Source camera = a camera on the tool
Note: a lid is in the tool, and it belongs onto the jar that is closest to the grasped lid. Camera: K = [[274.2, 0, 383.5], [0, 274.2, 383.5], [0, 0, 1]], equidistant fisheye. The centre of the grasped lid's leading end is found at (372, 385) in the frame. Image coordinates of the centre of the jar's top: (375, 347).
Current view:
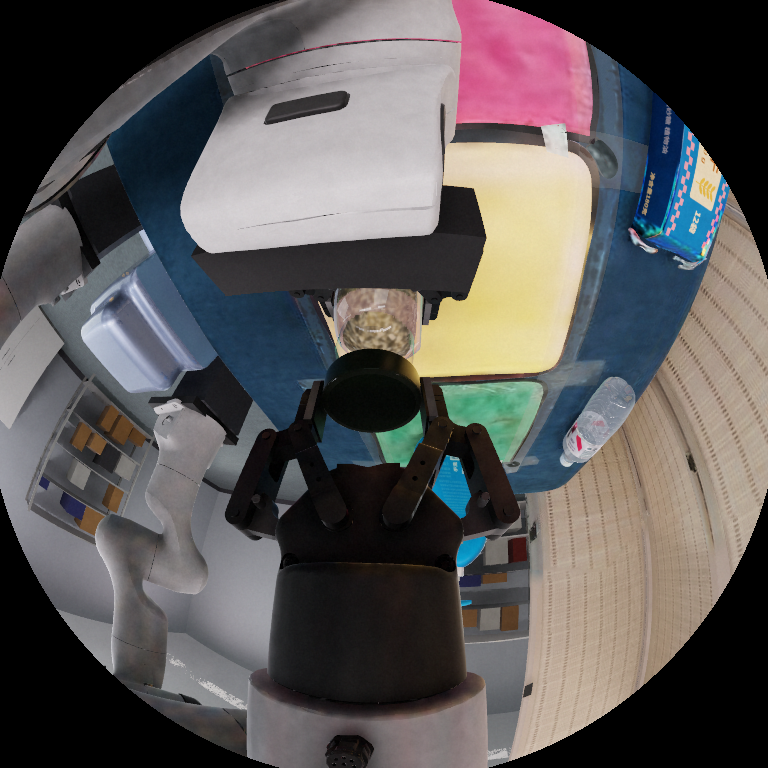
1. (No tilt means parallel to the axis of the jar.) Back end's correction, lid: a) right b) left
b

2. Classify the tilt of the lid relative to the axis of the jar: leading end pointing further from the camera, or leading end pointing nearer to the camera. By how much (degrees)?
4.4° further

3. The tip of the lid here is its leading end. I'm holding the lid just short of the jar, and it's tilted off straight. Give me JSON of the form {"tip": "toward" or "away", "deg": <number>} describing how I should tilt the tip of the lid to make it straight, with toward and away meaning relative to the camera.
{"tip": "toward", "deg": 4.4}

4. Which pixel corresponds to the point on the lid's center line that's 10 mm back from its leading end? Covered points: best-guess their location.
(371, 396)

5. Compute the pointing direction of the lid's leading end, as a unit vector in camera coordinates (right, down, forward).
[-0.01, -0.72, 0.69]

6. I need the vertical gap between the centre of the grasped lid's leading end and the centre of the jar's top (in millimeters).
38

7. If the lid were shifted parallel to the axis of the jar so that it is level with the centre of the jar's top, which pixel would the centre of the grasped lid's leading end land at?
(378, 347)

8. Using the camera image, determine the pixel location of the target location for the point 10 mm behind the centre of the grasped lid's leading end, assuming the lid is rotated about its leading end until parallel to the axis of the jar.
(370, 396)
